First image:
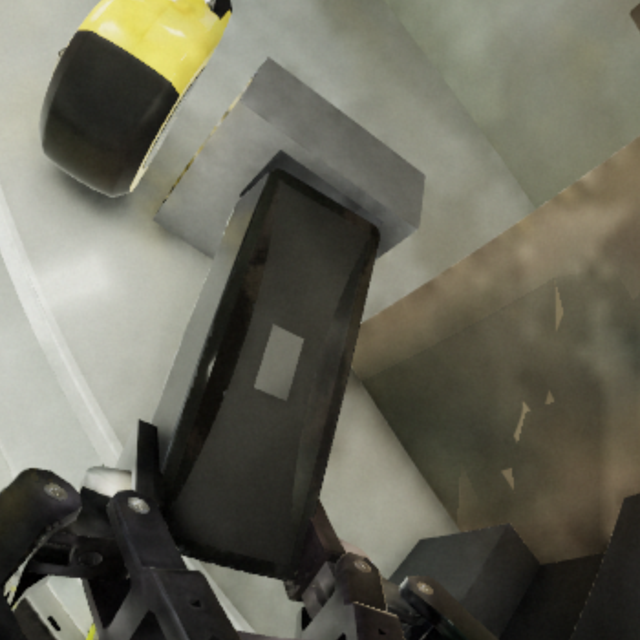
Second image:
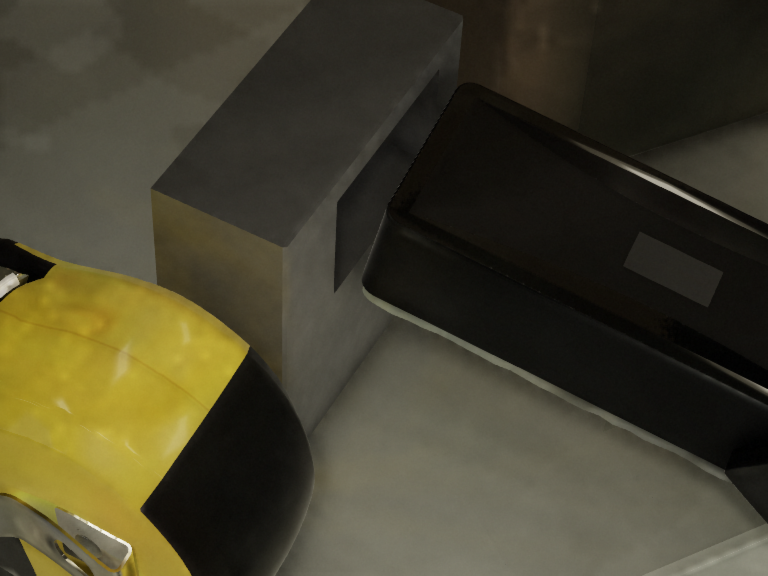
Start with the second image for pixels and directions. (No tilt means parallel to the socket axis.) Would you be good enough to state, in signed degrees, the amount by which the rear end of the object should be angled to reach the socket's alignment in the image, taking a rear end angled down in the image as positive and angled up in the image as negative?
-2.9°
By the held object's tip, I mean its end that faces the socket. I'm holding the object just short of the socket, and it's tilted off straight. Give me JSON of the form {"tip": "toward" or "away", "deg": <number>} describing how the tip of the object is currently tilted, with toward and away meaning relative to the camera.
{"tip": "toward", "deg": 11.5}
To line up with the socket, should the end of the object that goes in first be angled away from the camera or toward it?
away
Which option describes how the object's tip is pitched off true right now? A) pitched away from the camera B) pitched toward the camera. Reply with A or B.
B
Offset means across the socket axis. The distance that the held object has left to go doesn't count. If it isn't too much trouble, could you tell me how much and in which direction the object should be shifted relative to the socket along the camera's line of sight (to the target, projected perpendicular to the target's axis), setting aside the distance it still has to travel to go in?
3.5 mm away from the camera
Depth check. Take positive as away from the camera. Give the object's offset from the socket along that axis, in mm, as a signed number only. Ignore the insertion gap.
-3.5
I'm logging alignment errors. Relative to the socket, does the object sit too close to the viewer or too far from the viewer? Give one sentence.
It sits too close to the viewer.
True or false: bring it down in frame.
True
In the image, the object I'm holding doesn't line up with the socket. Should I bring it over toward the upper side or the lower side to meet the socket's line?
lower
